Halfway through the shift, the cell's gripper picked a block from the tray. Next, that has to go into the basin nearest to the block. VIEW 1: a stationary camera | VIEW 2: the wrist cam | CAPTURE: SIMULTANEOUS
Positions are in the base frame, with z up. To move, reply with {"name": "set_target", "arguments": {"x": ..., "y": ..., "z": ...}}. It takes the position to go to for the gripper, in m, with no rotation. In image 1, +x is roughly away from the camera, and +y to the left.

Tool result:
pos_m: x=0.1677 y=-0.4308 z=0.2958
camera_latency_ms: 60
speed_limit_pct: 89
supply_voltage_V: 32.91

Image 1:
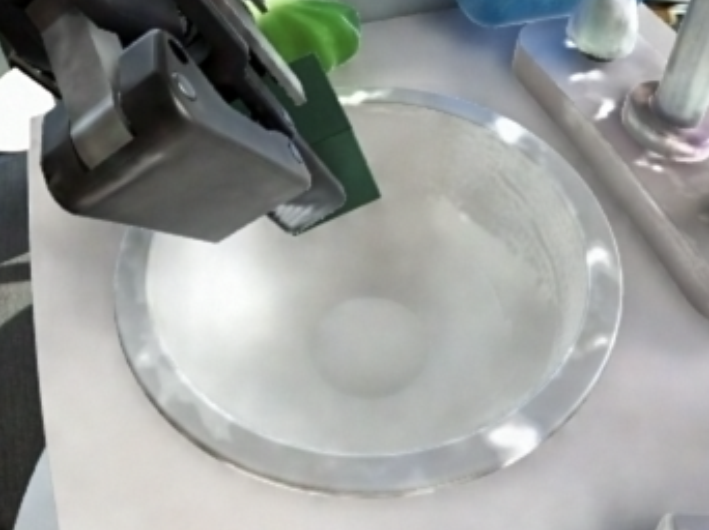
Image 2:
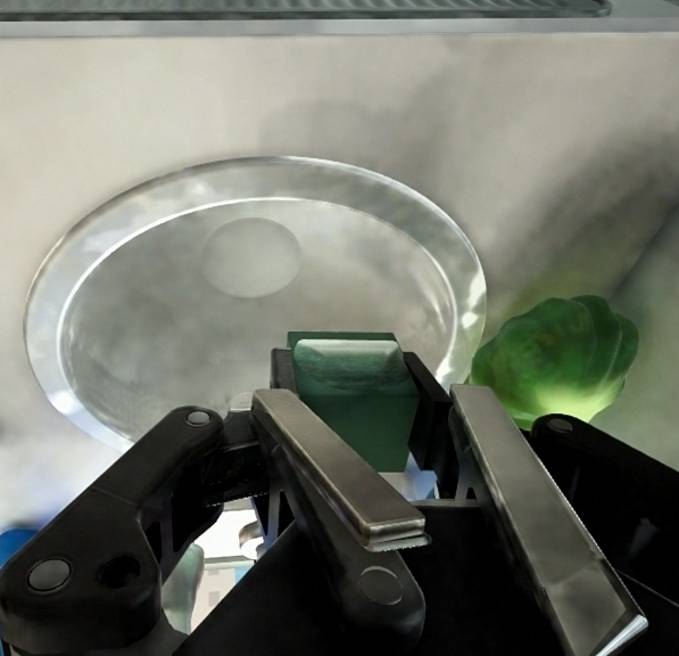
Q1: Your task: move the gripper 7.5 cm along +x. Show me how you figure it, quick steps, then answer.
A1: Now at x=0.1677 y=-0.4308 z=0.2958
Move by x=0.0750 y=0.0000 z=0.0000
x: 0.1677 + 0.0750 = 0.2427
y: -0.4308 + 0.0000 = -0.4308
z: 0.2958 + 0.0000 = 0.2958
=> {"name": "set_target", "arguments": {"x": 0.2427, "y": -0.4308, "z": 0.2958}}
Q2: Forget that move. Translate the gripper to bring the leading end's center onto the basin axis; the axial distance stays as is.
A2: {"name": "set_target", "arguments": {"x": 0.1453, "y": -0.4454, "z": 0.2958}}
